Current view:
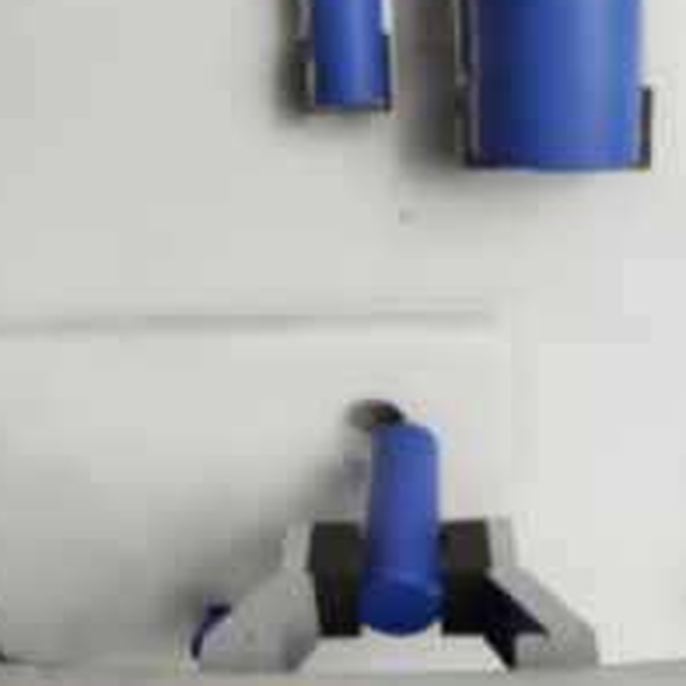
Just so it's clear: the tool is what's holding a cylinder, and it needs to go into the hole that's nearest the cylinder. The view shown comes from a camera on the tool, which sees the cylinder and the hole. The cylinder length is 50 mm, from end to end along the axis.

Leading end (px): (404, 450)
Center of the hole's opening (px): (372, 431)
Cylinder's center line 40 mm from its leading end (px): (399, 572)
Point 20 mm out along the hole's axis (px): (367, 476)
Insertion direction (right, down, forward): [0.06, -0.45, 0.89]
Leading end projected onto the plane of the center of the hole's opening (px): (405, 434)
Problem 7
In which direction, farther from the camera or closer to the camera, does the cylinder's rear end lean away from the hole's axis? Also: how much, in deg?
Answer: Farther, 6°
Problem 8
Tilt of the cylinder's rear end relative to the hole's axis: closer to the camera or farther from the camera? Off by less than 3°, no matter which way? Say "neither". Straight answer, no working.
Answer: Farther
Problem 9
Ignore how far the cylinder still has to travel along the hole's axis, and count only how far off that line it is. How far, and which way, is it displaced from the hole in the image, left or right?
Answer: 7.7 mm right
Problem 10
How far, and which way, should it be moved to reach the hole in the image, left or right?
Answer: 7.7 mm left
